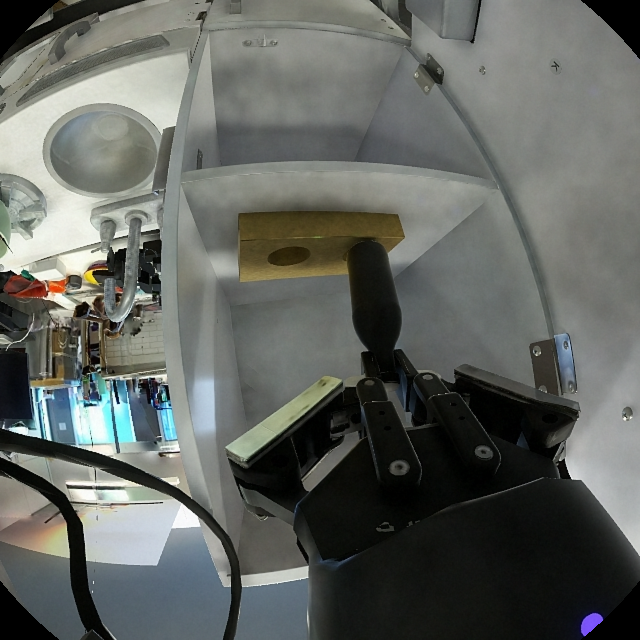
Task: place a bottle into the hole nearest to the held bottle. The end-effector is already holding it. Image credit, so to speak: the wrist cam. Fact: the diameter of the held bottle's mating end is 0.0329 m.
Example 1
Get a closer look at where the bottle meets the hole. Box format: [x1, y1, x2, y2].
[240, 210, 450, 420]
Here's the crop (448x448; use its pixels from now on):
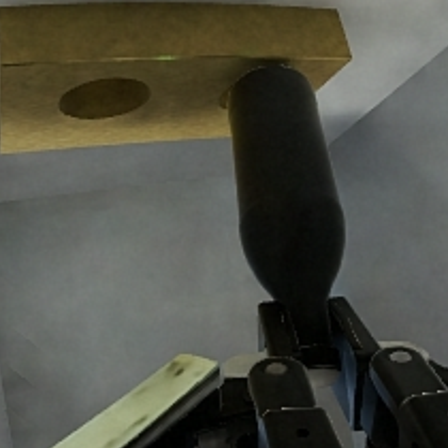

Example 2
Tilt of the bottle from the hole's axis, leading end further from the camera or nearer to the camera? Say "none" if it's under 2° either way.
further

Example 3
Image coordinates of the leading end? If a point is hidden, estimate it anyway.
[270, 97]

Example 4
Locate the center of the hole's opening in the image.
[260, 93]

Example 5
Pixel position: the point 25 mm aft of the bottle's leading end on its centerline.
[279, 146]

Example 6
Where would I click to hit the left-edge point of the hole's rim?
[217, 103]

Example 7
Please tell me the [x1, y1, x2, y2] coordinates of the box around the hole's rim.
[218, 74, 302, 111]

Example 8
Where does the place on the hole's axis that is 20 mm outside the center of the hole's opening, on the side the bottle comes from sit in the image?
[271, 140]

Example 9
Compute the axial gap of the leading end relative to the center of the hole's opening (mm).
10.1 mm

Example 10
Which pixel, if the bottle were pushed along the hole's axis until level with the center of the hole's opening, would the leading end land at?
[264, 72]

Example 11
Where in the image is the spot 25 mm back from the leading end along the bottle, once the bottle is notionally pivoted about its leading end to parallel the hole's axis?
[285, 162]

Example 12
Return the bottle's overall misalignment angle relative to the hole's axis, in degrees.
27°
